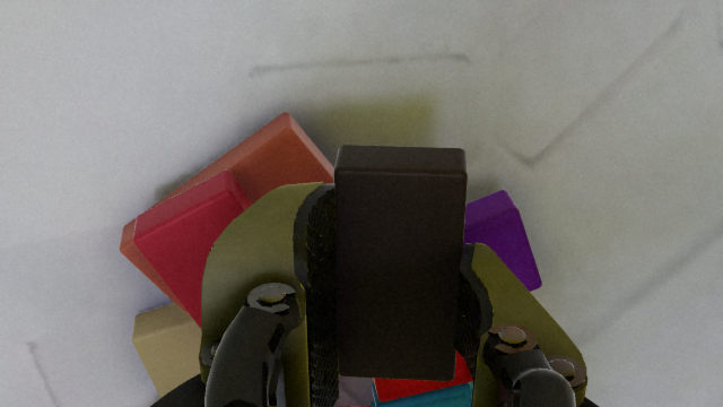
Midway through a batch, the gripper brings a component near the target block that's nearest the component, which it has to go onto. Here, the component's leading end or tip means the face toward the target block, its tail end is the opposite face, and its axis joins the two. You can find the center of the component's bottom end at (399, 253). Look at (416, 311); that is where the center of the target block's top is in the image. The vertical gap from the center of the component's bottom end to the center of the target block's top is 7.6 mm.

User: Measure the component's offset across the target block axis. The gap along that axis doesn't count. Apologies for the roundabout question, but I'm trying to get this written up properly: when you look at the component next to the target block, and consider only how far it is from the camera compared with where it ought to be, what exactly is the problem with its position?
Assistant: It's too close to the camera

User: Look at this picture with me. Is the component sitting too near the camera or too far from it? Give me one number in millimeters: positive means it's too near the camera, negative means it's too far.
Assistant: +24.6 mm

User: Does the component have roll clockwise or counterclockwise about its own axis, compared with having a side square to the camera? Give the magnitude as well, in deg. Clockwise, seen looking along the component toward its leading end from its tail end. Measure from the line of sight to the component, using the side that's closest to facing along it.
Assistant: Counterclockwise, 2°

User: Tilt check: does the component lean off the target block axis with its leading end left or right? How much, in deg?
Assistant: Right, 12°

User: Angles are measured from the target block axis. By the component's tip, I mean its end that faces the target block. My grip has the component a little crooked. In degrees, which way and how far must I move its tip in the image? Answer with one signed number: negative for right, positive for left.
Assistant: 12°

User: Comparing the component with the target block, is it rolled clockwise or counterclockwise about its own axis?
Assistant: Clockwise

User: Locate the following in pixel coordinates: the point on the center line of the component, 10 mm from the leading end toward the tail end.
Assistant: (398, 276)

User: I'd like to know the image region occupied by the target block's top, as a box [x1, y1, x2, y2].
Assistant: [343, 204, 479, 405]

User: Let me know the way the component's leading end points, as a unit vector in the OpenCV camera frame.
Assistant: [0.07, -0.50, 0.86]

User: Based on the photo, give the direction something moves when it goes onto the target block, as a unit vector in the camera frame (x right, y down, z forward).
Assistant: [-0.15, -0.48, 0.86]

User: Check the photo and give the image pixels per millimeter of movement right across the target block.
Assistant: 3.7

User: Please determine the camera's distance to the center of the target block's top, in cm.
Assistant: 23.6 cm

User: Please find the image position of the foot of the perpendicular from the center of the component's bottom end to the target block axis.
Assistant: (421, 328)

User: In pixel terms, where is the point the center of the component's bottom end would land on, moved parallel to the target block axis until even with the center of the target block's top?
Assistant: (394, 237)
